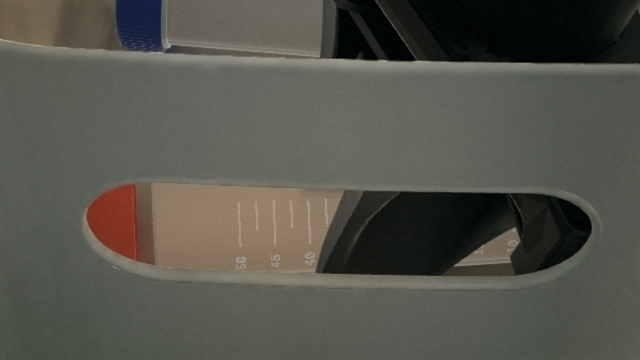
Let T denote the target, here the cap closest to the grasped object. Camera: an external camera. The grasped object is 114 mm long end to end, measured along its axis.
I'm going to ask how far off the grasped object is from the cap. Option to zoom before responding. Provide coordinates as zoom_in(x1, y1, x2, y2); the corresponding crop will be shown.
zoom_in(50, 60, 350, 360)
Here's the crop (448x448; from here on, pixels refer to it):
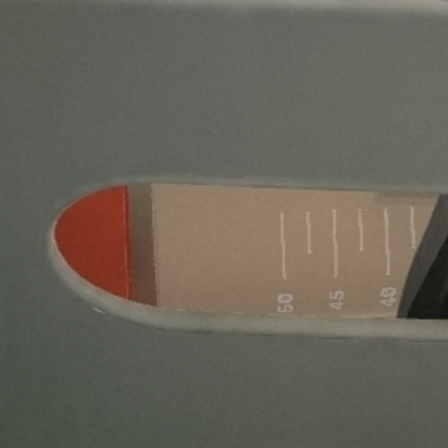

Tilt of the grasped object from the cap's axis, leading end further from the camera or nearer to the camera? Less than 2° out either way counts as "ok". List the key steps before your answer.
If it were straight, the grasped object would be seen about 90° from end-on
It's seen about 89° from end-on
Its back end leans 90 - 89 = 1° nearer to the camera, so its leading end points further from the camera
=> ok

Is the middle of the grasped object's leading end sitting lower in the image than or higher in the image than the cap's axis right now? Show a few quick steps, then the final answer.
Leading end at (156, 244), cap at (127, 226)
Gap along the axis ≈ 4.6 mm
Pushed straight in, it lands at (127, 245)
Its miss has a component of 18.8 px toward the bottom of the picture
Scale that way ≈ 6.15 px/mm
Offset = 18.8 / 6.15 = 3.1 mm
=> lower

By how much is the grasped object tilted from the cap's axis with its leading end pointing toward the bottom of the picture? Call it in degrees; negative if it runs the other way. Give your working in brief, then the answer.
Leading end at (156, 244)
30 mm back along its center line: (340, 235)
If it were straight, that would be at (339, 237)
The difference has a component of 2.5 px toward the top of the picture
At about 6.09 px/mm, that's 2.5 / 6.09 = 0.4 mm
Its back end leans asin(0.4 / 30) = 1° that way, so its leading end points toward the bottom of the picture
=> 1
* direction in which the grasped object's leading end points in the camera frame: [-0.99, 0.05, -0.10]
